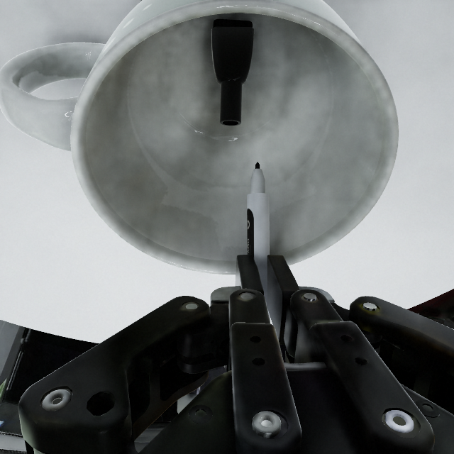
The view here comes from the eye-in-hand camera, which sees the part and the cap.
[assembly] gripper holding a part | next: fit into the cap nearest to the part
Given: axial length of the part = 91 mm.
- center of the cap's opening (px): (230, 123)
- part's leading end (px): (257, 161)
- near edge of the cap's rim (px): (230, 120)
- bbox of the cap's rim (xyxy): [222, 120, 238, 125]
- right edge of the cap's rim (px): (238, 123)
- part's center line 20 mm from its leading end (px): (257, 203)

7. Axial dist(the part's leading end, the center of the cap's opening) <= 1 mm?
no
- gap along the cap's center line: 17.8 mm
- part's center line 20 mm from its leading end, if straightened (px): (256, 204)
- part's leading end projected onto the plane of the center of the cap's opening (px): (258, 123)

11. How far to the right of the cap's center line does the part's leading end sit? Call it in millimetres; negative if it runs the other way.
12.9

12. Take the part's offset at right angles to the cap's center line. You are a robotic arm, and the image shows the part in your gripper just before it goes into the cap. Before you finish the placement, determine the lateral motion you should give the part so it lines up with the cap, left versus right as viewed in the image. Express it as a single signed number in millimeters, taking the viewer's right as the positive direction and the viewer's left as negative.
-12.9 mm

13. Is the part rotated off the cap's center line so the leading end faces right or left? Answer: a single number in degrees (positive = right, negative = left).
-1

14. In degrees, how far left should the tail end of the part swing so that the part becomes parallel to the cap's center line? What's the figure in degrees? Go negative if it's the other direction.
1

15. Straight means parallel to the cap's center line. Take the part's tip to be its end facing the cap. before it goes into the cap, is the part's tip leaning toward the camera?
no

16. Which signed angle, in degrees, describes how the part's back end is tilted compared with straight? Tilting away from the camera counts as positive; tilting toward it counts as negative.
-7°
